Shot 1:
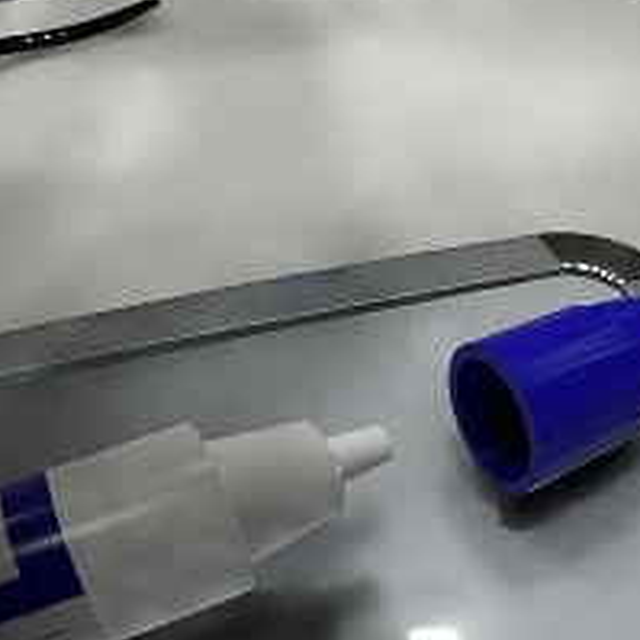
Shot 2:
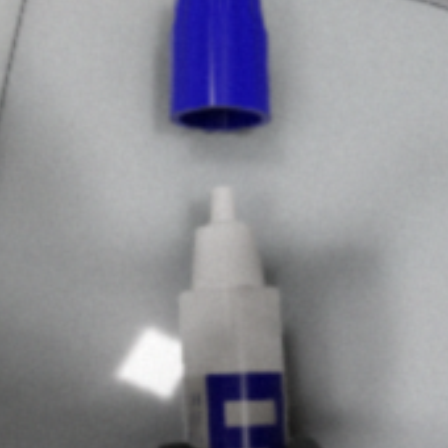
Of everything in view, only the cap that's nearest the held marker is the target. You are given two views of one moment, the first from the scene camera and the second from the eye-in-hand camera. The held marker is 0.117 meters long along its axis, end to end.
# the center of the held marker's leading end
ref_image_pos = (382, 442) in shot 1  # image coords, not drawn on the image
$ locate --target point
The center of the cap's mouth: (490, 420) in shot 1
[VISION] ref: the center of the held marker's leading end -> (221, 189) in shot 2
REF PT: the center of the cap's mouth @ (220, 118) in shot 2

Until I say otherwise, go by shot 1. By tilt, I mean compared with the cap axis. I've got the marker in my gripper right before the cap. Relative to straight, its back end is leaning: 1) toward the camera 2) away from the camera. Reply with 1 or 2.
1
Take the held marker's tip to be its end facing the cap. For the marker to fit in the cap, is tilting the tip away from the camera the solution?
No
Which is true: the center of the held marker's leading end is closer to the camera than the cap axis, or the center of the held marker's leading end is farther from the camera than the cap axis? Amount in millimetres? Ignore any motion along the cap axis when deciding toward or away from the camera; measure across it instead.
closer, 2 mm
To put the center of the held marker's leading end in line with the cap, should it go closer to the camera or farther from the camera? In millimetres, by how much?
farther, 2 mm
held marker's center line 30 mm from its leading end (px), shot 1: (105, 547)
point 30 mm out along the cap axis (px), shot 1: (241, 519)
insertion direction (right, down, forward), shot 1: [0.91, -0.31, 0.27]
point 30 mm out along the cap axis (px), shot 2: (221, 282)
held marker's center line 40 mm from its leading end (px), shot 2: (234, 416)
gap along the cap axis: 14 mm
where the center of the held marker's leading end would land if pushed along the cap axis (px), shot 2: (221, 114)
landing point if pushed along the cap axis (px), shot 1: (491, 399)
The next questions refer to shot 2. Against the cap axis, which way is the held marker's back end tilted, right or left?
right
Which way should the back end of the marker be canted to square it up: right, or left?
It should be canted left.
